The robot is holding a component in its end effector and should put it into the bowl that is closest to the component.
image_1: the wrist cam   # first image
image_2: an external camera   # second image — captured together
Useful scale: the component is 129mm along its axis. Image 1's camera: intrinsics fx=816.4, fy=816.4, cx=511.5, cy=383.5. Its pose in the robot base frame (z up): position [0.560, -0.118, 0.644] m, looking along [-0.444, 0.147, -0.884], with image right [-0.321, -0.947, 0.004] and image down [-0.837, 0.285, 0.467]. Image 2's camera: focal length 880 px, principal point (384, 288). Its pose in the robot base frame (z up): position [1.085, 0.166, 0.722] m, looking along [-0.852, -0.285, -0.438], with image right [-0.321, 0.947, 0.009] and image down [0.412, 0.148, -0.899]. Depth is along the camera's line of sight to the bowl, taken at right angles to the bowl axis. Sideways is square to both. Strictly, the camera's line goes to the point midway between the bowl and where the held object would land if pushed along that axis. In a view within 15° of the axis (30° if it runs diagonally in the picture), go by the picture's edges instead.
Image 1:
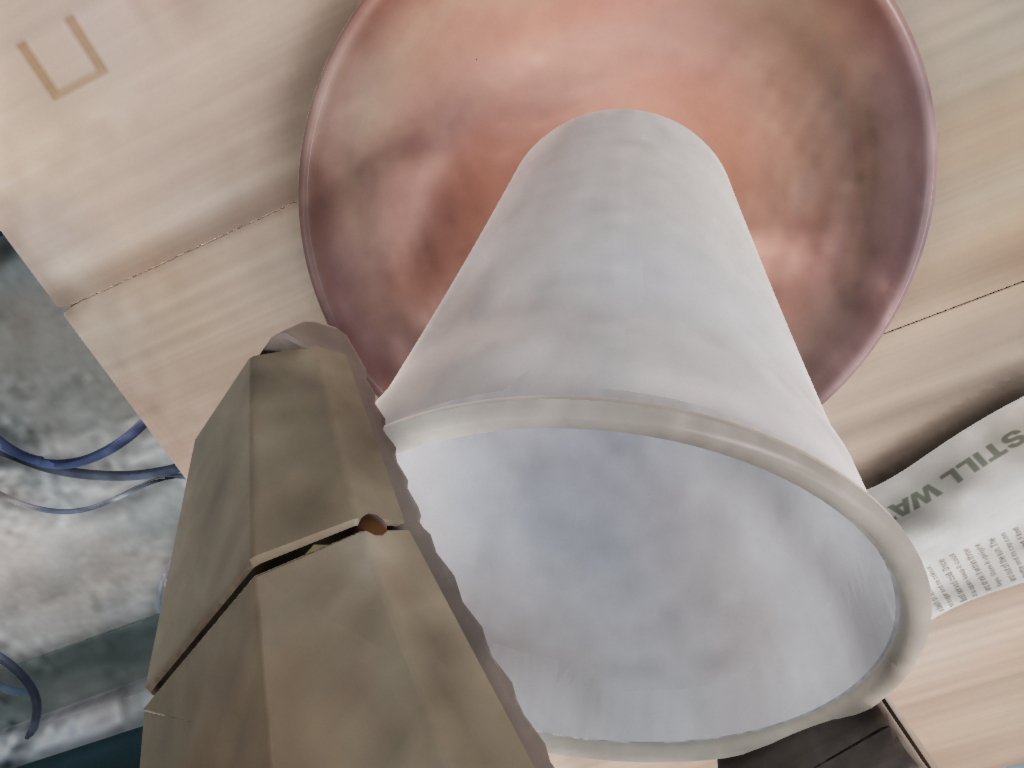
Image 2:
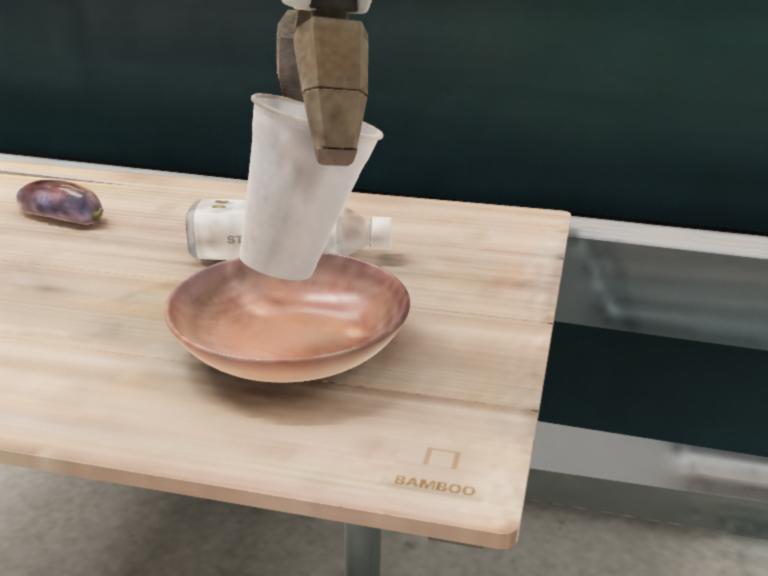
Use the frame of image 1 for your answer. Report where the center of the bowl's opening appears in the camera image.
(615, 232)
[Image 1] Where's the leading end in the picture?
(618, 211)
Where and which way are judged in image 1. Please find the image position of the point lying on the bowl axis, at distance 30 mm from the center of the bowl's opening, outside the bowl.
(626, 263)
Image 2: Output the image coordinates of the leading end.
(275, 265)
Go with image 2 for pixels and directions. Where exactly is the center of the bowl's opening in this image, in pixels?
(288, 298)
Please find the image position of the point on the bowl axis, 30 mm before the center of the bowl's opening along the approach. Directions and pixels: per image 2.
(287, 266)
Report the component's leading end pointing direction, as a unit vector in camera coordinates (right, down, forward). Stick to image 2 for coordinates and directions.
[-0.29, 0.91, 0.29]
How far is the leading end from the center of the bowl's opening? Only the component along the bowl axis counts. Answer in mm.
39 mm
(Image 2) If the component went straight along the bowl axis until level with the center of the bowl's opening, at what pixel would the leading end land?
(277, 307)
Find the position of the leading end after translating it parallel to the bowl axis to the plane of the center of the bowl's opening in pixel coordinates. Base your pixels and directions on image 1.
(603, 177)
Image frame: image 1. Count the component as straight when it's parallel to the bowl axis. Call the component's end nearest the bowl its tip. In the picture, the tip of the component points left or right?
right
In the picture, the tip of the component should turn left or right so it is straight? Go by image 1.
left
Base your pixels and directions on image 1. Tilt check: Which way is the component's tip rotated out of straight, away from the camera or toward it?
The tip is rotated 12° toward the camera.
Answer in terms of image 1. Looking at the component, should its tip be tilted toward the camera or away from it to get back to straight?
away
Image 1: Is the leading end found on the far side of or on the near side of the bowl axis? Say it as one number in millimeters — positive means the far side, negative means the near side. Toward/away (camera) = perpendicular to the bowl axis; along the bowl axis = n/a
-18
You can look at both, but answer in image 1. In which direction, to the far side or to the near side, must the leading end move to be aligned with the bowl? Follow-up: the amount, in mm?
far side, 18 mm
